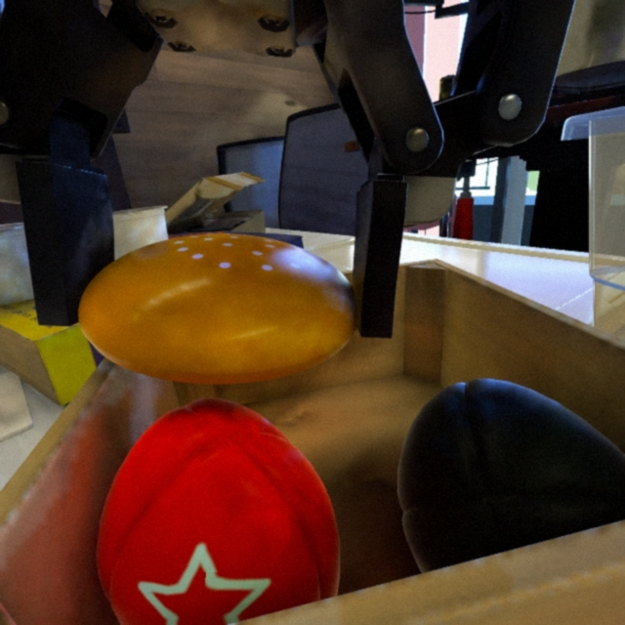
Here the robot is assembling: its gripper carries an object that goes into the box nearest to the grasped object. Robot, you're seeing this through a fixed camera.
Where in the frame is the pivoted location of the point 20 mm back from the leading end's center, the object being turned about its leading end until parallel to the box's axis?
(218, 241)

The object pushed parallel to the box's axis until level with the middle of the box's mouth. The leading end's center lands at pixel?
(236, 340)

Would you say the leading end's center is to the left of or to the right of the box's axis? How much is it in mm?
Left, 28.9 mm

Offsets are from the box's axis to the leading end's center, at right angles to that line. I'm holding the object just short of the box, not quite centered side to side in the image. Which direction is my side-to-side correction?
Rightward.

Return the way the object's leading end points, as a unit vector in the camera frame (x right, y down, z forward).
[-0.09, 0.90, 0.42]

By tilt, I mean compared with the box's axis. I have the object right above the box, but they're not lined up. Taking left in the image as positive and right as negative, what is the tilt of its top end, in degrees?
-10°

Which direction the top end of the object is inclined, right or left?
It is inclined to the right.

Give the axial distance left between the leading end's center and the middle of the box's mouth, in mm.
9.0 mm

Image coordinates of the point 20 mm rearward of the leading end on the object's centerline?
(231, 242)

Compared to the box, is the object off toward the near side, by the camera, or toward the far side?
Toward the far side, 8.4 mm.

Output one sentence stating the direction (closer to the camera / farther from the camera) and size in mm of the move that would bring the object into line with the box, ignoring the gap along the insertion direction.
Move it 8.4 mm closer to the camera.

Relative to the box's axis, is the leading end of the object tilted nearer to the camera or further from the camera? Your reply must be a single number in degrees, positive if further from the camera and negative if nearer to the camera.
4

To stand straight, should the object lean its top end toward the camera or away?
away

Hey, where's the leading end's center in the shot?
(231, 311)

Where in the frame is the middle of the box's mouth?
(338, 339)
